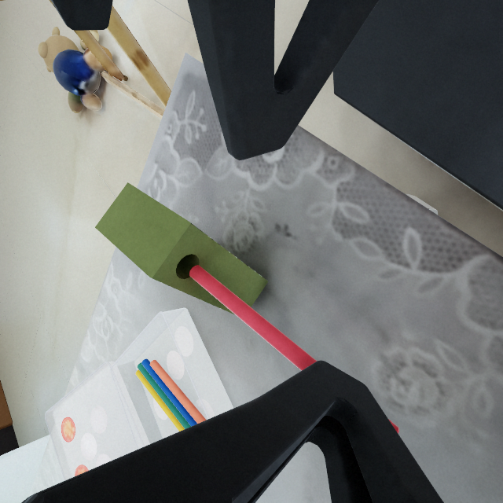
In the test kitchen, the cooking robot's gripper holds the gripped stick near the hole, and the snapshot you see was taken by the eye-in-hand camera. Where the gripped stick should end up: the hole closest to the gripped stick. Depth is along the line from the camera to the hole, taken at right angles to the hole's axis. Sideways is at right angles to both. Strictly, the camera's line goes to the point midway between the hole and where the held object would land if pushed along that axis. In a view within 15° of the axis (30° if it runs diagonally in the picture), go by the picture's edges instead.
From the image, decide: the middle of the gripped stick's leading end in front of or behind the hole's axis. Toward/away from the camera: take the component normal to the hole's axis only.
behind
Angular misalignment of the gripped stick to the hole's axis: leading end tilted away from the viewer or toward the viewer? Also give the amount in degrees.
toward, 9°
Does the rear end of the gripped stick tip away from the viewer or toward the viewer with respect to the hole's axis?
away
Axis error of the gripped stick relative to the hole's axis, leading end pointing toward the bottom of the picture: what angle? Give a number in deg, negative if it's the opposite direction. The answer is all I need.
-2
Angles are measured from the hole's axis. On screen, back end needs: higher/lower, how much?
Higher, 2°
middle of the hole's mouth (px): x=187, y=266
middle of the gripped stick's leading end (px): x=193, y=270
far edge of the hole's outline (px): x=195, y=272
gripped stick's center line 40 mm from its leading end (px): x=284, y=345
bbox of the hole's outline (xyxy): [175, 254, 199, 278]
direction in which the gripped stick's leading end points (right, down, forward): [-0.74, -0.52, 0.43]
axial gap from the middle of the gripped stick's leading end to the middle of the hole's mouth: 0.6 mm
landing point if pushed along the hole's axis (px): x=192, y=269
